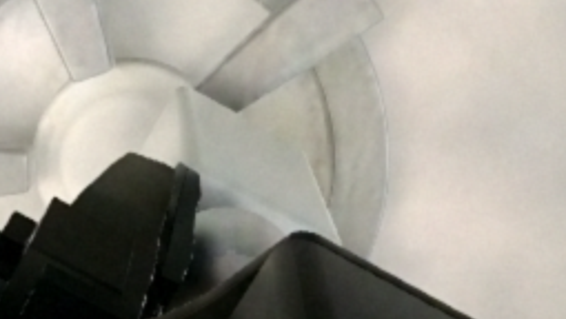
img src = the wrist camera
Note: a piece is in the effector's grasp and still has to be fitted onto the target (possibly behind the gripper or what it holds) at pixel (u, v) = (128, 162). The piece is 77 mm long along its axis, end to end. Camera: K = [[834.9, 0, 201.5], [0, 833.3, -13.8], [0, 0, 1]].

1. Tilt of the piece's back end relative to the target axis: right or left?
right

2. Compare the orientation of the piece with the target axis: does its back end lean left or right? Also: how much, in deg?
right, 2°

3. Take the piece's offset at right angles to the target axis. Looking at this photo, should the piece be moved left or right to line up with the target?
It should be moved left.

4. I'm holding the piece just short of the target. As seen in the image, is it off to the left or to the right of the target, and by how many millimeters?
To the right, 19.1 mm

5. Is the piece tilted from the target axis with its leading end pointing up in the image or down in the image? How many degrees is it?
up, 4°

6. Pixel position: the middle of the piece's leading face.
(207, 181)

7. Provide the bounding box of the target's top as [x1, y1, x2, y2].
[55, 89, 200, 234]

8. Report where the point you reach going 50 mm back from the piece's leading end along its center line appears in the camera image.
(223, 270)

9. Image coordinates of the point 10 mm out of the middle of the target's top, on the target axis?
(125, 170)

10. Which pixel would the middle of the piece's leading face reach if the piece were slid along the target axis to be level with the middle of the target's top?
(206, 166)
